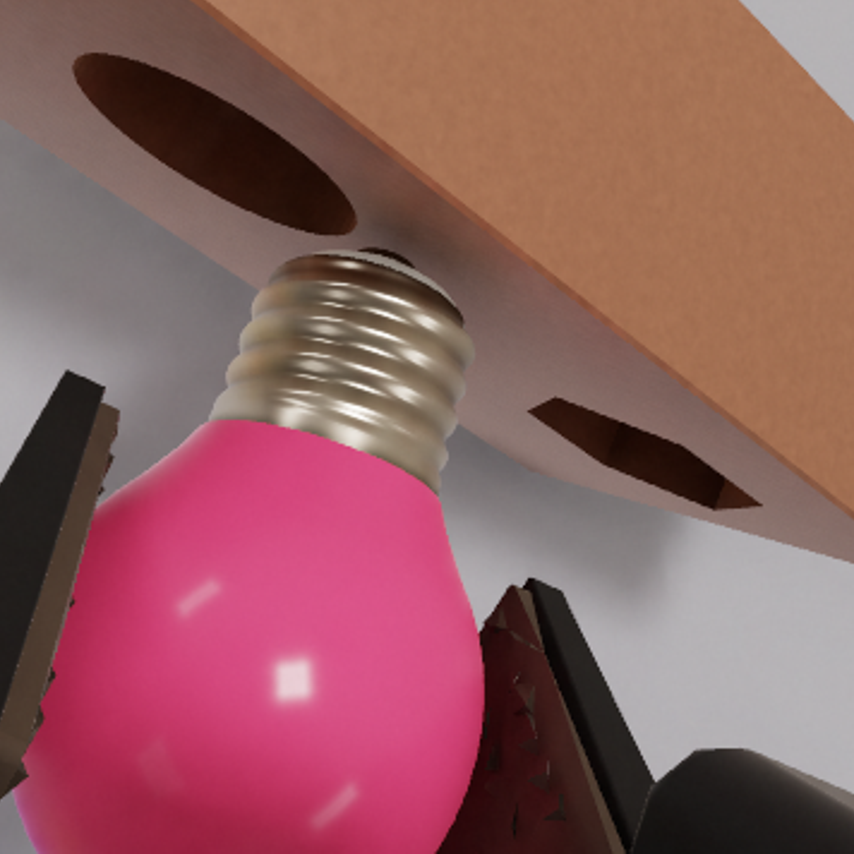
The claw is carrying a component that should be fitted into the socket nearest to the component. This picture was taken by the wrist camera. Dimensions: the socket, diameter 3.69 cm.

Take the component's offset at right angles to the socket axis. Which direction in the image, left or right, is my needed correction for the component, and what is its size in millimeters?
Left, 23 mm
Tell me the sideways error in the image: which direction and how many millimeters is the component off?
Right, 23 mm
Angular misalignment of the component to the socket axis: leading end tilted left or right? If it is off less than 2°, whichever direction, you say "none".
Left
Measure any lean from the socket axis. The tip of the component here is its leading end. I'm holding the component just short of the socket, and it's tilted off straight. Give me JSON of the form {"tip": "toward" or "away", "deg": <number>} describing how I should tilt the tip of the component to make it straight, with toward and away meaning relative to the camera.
{"tip": "toward", "deg": 11}
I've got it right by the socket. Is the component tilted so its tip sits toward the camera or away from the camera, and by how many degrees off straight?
Tip away from the camera, 11°
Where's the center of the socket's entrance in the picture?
[214, 151]
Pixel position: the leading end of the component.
[387, 258]
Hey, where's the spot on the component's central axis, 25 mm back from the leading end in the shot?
[318, 471]
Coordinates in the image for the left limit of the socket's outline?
[72, 71]
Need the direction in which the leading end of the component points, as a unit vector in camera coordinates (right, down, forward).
[0.27, -0.83, 0.49]
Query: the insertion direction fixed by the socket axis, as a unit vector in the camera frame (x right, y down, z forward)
[0.45, -0.83, 0.33]
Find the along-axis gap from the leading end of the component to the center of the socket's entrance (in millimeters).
2
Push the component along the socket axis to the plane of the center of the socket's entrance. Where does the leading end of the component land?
[394, 243]
